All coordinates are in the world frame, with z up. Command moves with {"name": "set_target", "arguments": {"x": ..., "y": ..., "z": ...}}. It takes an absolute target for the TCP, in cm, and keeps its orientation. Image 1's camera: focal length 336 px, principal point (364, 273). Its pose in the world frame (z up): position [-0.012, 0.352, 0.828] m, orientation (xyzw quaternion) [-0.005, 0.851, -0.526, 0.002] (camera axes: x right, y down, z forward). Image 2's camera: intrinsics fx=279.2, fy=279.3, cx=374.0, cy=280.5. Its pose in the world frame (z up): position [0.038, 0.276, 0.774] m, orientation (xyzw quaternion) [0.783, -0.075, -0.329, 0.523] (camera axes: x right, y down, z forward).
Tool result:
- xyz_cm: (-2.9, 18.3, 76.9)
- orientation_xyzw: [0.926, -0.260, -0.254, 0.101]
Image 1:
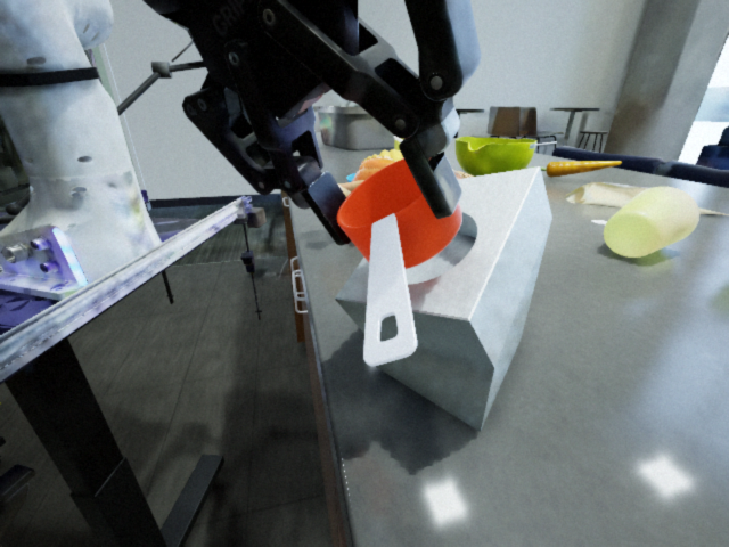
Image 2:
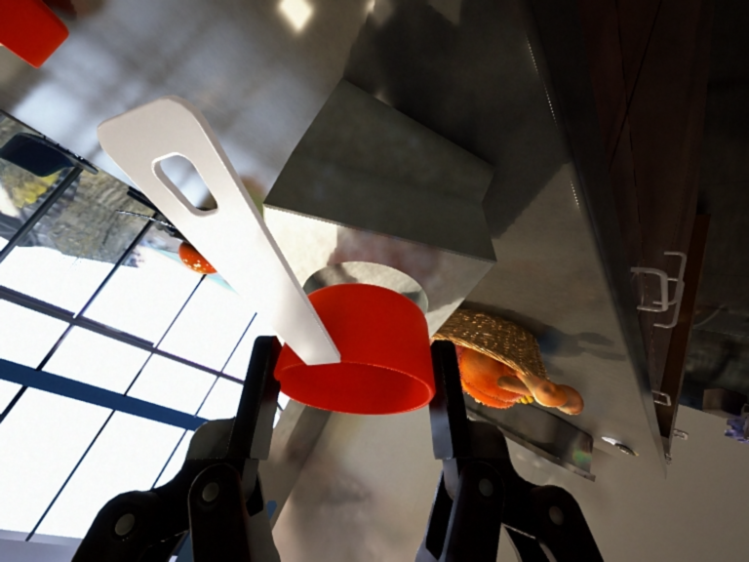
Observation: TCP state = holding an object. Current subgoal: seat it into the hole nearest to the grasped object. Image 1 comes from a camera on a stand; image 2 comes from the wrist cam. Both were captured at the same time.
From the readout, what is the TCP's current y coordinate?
18.3 cm

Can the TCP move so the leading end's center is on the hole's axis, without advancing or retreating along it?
{"name": "set_target", "arguments": {"x": -3.1, "y": 17.8, "z": 77.1}}
